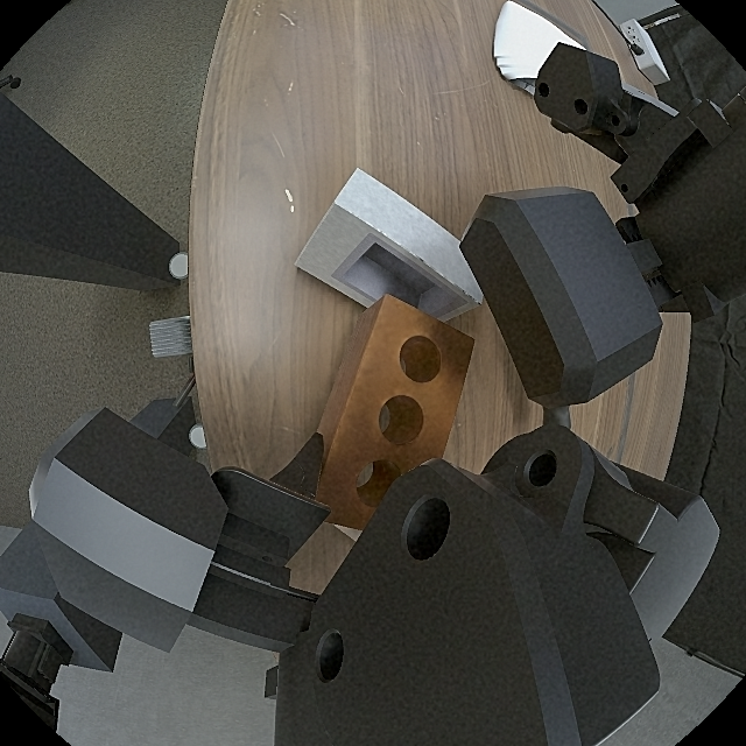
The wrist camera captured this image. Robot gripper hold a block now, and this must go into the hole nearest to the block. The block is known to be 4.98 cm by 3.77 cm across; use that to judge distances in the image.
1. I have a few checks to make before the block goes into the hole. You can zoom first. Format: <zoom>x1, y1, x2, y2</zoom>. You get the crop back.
<zoom>230, 60, 640, 470</zoom>
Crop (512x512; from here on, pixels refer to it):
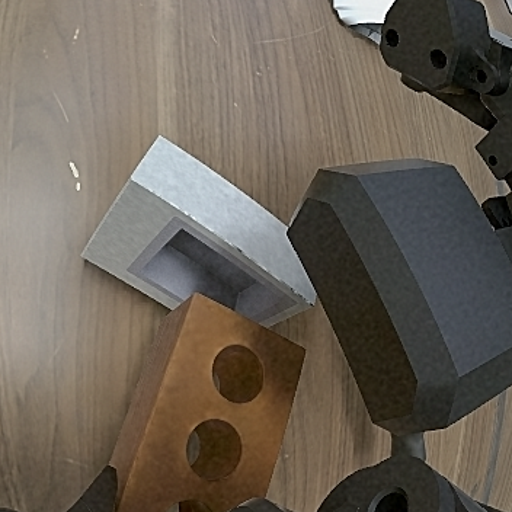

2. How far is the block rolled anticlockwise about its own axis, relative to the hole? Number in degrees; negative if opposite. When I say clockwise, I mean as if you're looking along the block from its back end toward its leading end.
+6

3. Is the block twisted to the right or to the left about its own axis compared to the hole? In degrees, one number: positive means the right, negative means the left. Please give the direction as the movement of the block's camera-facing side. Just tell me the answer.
-6

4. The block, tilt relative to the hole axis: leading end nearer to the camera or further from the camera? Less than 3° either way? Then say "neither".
nearer

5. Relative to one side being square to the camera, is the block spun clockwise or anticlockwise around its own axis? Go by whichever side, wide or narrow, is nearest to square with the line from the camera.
clockwise
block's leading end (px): (231, 332)
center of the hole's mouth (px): (208, 284)
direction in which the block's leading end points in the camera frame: [0.32, -0.92, 0.21]
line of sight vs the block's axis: 68°
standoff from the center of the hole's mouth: 19 mm
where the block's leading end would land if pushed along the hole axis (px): (243, 295)
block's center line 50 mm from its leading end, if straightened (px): (194, 448)
